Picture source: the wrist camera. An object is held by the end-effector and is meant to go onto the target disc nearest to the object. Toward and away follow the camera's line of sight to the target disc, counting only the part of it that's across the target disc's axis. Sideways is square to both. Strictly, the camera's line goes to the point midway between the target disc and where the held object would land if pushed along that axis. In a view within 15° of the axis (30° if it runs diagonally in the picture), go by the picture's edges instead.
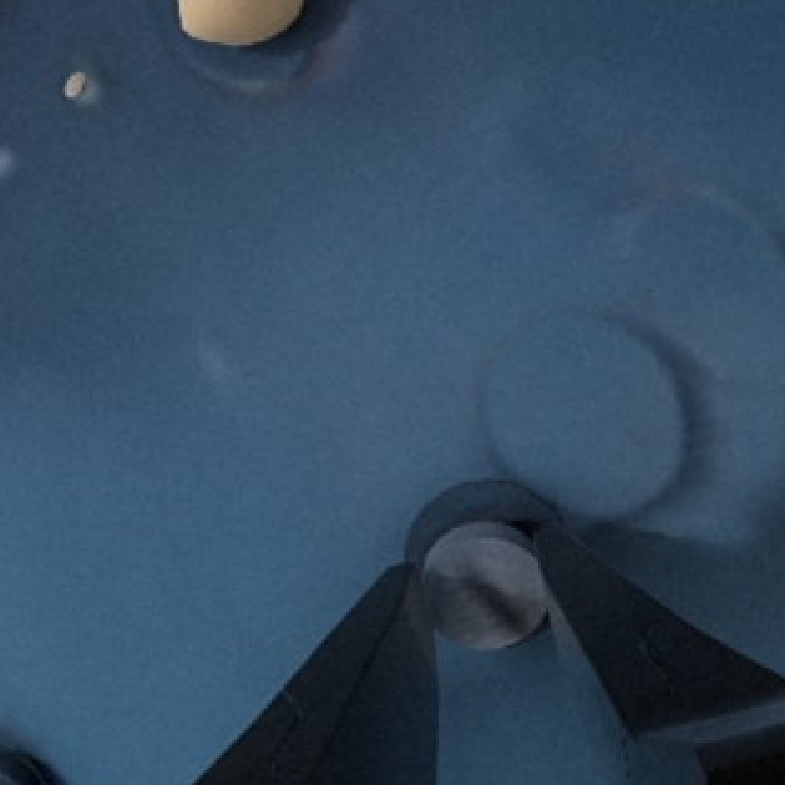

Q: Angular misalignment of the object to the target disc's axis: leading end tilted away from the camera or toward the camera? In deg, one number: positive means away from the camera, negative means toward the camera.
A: -3.2
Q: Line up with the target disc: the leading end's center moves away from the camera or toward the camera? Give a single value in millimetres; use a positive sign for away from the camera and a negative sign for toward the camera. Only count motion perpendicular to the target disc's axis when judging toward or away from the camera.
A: 0.2
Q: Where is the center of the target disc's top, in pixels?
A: (487, 567)
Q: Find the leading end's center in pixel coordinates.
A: (484, 578)
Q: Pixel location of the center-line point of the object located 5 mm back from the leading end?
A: (484, 593)
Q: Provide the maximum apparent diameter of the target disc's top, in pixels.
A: 175 px
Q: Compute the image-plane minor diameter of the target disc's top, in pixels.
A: 163 px
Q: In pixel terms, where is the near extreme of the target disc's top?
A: (533, 493)
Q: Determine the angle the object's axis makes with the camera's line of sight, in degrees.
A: 28.8°
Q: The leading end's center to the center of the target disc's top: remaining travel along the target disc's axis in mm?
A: 5.7 mm
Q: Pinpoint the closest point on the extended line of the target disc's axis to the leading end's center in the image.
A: (481, 578)
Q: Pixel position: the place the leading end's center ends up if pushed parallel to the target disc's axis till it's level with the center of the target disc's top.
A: (490, 567)
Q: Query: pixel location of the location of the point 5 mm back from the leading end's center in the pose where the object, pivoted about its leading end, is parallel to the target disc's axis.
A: (478, 588)
